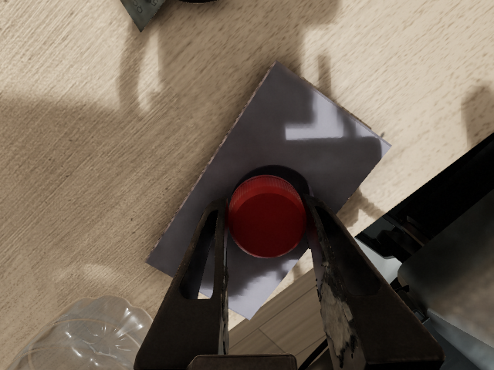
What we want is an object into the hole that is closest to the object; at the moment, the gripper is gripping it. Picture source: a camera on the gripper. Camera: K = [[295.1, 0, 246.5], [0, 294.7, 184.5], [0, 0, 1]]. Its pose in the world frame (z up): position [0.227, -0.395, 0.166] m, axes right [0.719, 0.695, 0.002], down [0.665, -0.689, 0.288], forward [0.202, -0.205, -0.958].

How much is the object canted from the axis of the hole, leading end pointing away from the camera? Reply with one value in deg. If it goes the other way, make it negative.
0

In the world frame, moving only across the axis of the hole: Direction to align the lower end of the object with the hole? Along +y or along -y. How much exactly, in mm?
2.9 mm +y

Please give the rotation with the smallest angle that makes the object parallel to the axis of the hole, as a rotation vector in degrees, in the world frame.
[0, 0, 0]

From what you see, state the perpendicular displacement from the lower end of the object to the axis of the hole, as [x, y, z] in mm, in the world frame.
[1.6, 2.9, 0.0]

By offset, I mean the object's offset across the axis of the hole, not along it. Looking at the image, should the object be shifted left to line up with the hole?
No

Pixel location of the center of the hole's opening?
(272, 205)

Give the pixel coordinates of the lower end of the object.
(265, 209)

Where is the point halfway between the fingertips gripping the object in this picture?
(265, 206)

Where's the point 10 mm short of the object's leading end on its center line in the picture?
(266, 218)

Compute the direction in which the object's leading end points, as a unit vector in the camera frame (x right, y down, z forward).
[0.00, -0.29, 0.96]

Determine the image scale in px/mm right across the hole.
2.3

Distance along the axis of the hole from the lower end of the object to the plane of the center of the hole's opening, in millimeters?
1.5 mm

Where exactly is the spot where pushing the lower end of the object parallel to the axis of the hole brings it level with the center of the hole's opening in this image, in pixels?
(265, 207)

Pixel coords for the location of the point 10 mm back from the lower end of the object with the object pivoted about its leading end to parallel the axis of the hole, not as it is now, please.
(266, 218)
